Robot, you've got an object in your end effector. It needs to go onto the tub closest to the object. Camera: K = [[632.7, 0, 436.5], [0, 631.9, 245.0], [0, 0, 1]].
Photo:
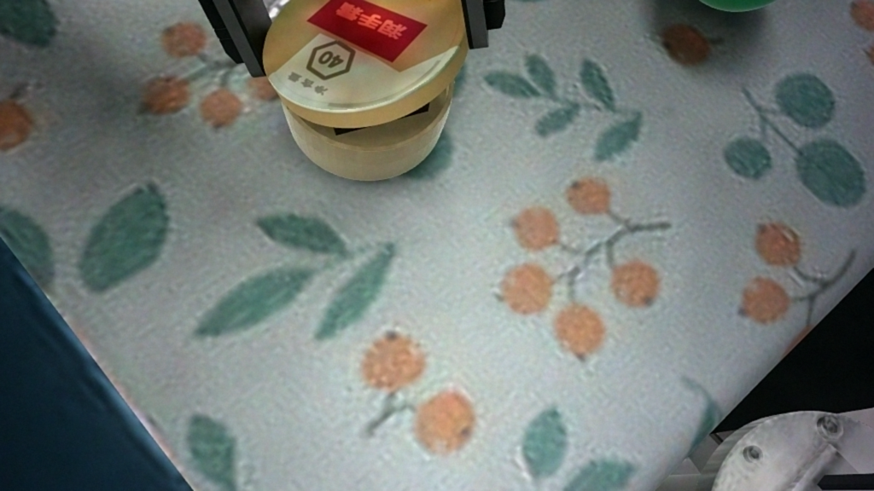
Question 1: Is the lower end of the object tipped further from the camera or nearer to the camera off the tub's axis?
Nearer

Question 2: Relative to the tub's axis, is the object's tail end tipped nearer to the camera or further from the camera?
Further

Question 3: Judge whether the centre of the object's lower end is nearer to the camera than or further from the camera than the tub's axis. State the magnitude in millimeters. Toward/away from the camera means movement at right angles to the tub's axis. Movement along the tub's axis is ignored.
0.6 mm further

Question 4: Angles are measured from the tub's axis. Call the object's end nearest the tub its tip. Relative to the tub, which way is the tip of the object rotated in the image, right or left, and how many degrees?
Right, 16.7 degrees

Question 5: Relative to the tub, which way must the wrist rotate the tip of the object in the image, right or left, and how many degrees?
Left, 16.7 degrees
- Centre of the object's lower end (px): (370, 50)
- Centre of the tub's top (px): (367, 73)
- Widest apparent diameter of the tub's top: 176 px
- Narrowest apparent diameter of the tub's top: 145 px
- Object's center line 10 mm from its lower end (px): (362, 29)
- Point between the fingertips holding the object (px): (372, 52)
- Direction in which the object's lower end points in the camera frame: [0.18, 0.50, 0.85]
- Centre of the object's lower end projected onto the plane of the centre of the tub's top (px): (369, 72)
